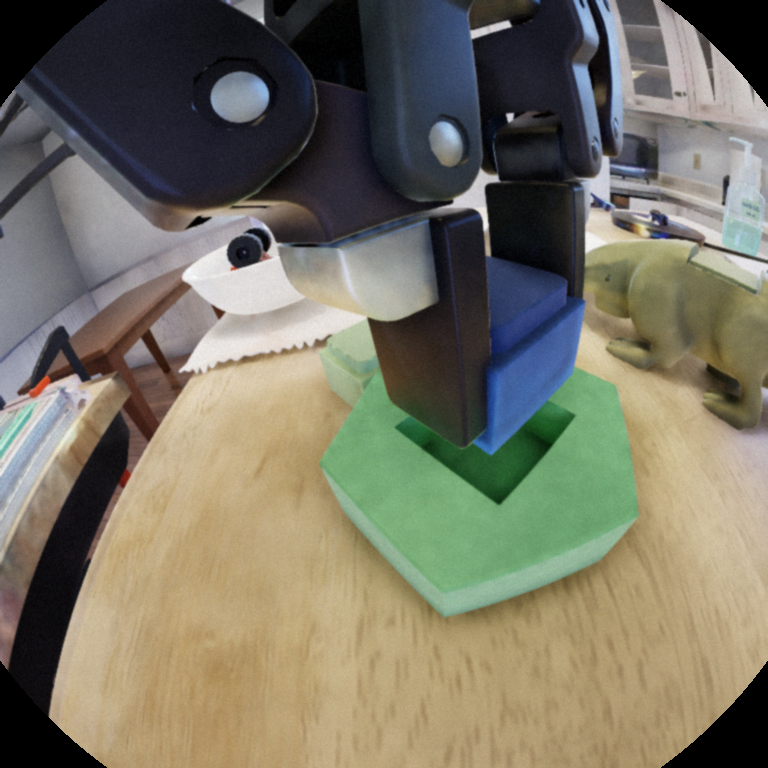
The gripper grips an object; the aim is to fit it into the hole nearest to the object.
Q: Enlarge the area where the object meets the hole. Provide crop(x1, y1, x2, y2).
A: crop(280, 240, 580, 540)
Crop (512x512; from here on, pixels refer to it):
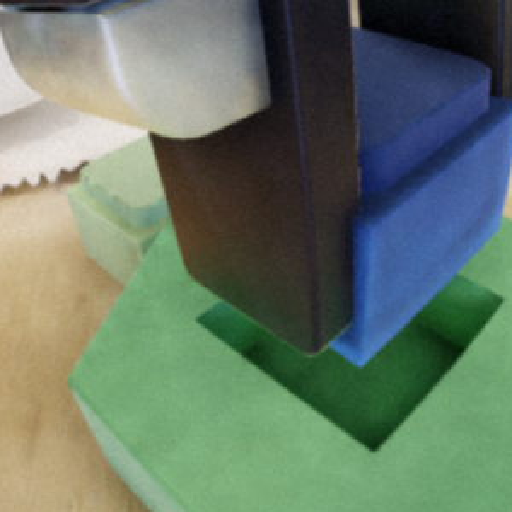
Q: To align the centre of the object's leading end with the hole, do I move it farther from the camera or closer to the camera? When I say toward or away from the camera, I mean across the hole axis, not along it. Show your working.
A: Leading end at (345, 235), hole at (355, 310)
Gap along the axis ≈ 10.7 mm
Pushed straight in, it lands at (343, 292)
Its miss has a component of 17.6 px farther from the camera
Scale that way ≈ 4.8 px/mm
Offset = 17.6 / 4.8 = 3.7 mm
Answer: closer
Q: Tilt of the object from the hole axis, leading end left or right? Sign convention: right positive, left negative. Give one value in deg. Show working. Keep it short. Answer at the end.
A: Leading end at (345, 235)
10 mm back along its center line: (345, 173)
If it were straight, that would be at (345, 172)
The difference has a component of 0.4 px left
At about 7.87 px/mm, that's 0.4 / 7.87 = 0.1 mm
Its top leans asin(0.1 / 10) = 1° that way, so its leading end points right
Answer: 1
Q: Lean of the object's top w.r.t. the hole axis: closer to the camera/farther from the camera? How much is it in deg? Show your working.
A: If it were straight, the object would be seen about 52° from end-on
It's seen about 51° from end-on
Its top leans 52 - 51 = 1° closer to the camera, so its leading end points farther from the camera
Answer: closer, 1°
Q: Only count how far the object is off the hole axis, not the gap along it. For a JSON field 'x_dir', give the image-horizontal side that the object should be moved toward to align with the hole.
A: right
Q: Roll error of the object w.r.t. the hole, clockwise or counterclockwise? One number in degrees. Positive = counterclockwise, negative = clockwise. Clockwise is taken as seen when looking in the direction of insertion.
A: -2
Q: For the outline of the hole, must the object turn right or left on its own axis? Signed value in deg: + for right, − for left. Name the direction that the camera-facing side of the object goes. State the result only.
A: 2
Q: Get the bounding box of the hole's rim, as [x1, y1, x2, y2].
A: [194, 215, 505, 453]
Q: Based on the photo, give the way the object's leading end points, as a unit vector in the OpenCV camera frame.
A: [0.18, 0.76, 0.62]
